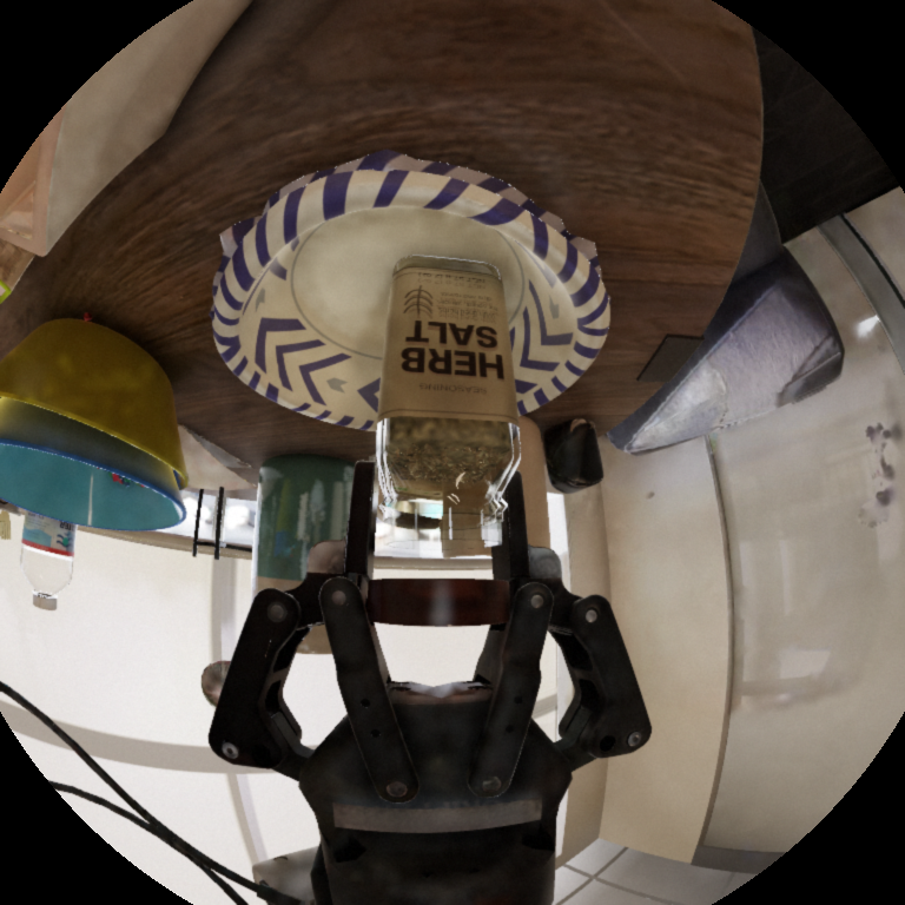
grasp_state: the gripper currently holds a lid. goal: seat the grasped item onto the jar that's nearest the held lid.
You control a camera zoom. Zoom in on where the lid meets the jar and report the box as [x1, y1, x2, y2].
[330, 460, 580, 710]
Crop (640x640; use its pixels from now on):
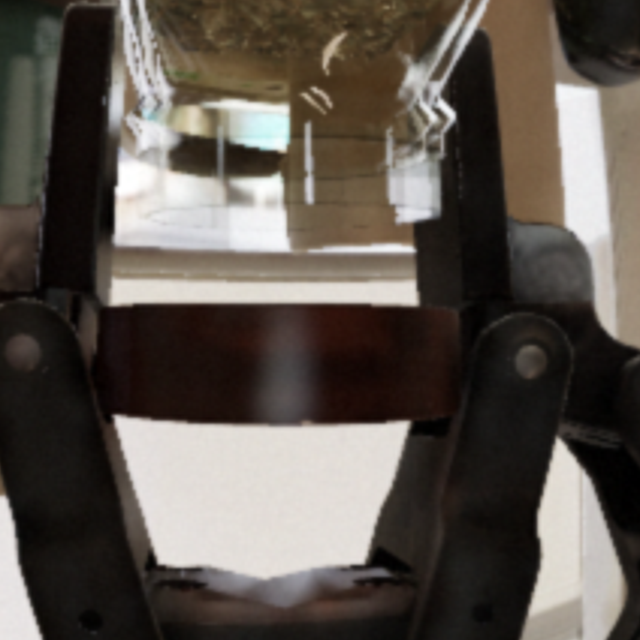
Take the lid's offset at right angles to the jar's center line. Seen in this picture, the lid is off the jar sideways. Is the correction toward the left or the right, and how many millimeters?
Toward the right, 1.8 mm
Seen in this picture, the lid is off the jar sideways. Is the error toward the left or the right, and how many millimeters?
Toward the left, 1.8 mm
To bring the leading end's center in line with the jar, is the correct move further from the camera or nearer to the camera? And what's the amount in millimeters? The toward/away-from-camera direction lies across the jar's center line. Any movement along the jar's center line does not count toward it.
Can't tell exactly from this view: probably between 6.0 mm nearer and 12.0 mm further. I'd look again from closer, or from another side.
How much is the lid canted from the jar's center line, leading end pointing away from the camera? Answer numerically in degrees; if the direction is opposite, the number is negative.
4
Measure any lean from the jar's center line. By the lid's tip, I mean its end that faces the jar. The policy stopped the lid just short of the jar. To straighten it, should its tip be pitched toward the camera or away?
Its tip should be pitched toward the camera.
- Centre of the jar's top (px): (291, 218)
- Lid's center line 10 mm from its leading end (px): (278, 397)
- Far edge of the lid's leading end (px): (279, 323)
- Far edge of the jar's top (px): (290, 230)
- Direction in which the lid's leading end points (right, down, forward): [0.00, -0.91, 0.41]
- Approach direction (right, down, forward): [-0.02, -0.94, 0.34]
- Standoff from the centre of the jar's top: 11.8 mm
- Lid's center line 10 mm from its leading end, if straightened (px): (279, 396)
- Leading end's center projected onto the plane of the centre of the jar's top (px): (277, 218)
